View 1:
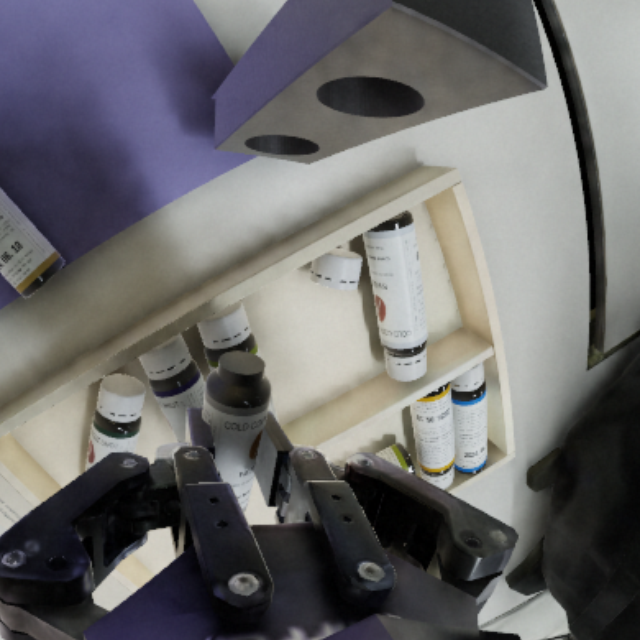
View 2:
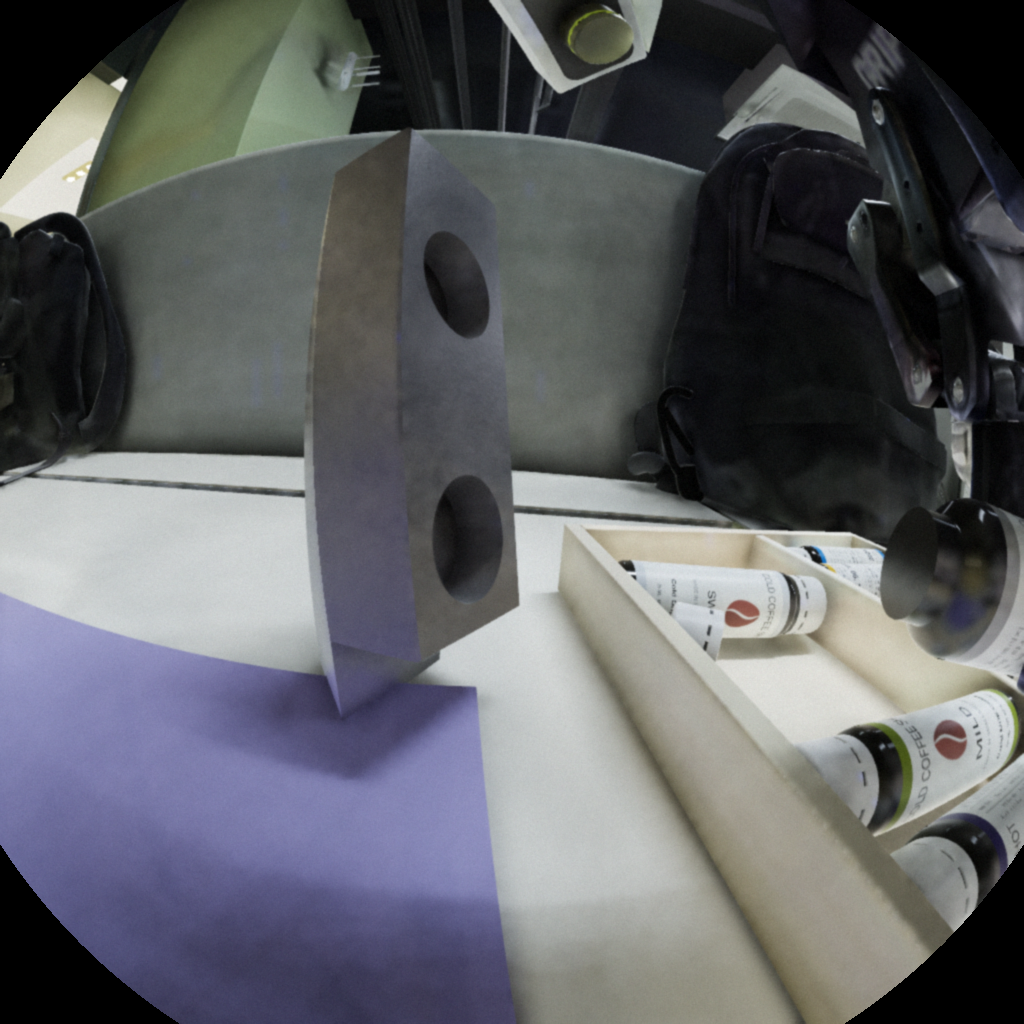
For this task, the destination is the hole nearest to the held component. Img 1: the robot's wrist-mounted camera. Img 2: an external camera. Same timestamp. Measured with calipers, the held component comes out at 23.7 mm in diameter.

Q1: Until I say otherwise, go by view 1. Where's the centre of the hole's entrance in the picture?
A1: [282, 145]
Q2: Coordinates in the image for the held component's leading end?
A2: [242, 362]
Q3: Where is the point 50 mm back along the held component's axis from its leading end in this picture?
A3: [225, 470]
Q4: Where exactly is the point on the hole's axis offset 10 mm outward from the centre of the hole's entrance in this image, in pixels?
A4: [281, 174]
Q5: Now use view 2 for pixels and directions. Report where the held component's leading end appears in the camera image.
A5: [906, 562]
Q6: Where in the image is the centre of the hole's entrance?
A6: [472, 539]
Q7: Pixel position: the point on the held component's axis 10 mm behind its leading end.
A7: [953, 577]
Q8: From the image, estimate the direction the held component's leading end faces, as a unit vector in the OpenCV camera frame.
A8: [-0.89, -0.24, 0.38]
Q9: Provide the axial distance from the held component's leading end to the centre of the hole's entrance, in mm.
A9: 73.4 mm
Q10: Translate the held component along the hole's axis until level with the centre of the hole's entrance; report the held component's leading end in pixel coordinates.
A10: [450, 567]
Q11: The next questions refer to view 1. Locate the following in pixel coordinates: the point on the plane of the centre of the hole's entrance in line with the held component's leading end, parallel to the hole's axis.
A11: [256, 145]
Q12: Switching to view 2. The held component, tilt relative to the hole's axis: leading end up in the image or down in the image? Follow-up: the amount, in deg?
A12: up, 15.6 deg
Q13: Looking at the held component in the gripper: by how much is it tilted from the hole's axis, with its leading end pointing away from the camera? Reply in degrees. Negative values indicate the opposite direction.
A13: -5.7
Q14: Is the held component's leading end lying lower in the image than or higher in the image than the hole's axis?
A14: lower
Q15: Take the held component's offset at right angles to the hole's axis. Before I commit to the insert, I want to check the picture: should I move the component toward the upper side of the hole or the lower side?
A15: Move it toward the upper side in the picture.
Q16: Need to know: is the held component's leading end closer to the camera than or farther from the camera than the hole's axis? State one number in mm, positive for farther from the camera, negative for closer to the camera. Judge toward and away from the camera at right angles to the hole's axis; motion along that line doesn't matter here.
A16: -6.9
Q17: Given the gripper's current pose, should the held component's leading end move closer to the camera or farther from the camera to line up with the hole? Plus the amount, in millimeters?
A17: farther, 6.9 mm
